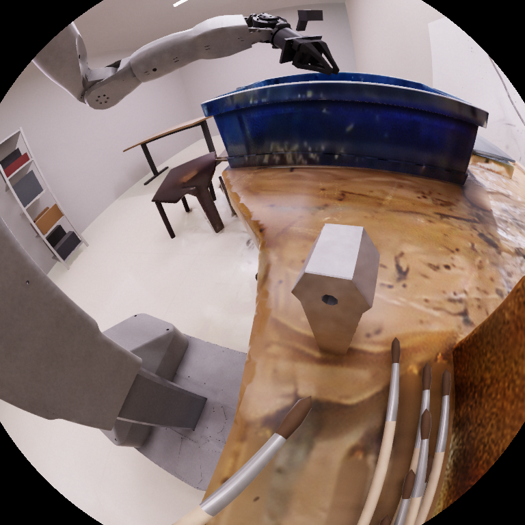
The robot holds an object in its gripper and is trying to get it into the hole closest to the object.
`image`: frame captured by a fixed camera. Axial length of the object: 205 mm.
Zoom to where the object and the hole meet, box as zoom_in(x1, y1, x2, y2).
zoom_in(230, 230, 430, 430)
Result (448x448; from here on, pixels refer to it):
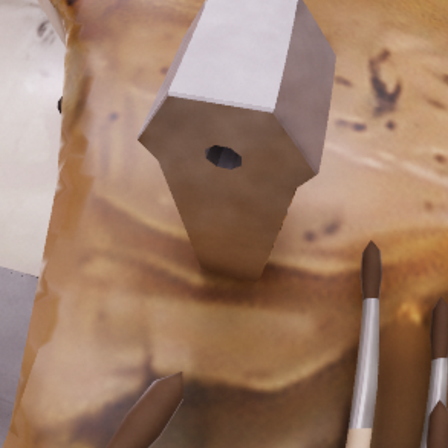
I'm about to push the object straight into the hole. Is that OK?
No. Tilt the object's tail end 10° right and 14° away from the camera, pivoting on its leading end. Shift the object 6.3 mm left and 8.5 mm towards the camera. Then push it straight in.
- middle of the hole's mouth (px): (223, 157)
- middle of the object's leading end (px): (182, 370)
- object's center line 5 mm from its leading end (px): (165, 395)
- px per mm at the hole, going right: 5.7
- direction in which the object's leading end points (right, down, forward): [0.61, -0.47, 0.63]
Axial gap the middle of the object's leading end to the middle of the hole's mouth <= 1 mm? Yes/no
no
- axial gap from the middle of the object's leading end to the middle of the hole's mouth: 34.6 mm
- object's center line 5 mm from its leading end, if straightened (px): (169, 399)
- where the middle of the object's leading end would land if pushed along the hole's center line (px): (248, 191)
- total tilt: 17°
